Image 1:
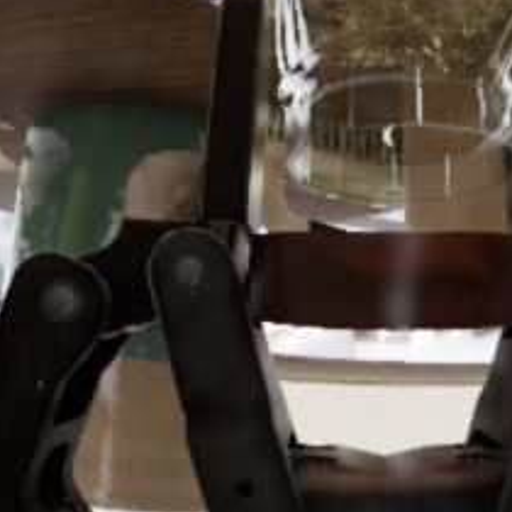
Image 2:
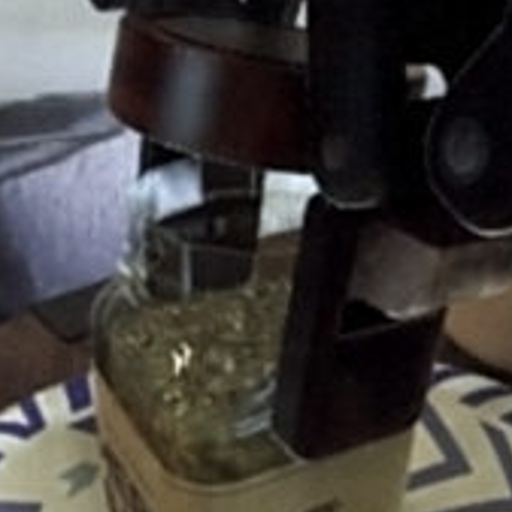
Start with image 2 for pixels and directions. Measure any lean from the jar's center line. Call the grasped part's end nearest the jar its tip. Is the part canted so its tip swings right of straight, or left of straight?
Left

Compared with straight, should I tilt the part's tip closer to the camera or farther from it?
Farther from the camera.

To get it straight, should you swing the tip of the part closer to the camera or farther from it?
farther

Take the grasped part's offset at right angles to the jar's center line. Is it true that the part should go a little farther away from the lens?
Yes

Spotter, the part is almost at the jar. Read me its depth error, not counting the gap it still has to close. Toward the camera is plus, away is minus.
+1.8 mm

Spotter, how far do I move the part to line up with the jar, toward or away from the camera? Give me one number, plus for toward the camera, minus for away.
-1.8 mm
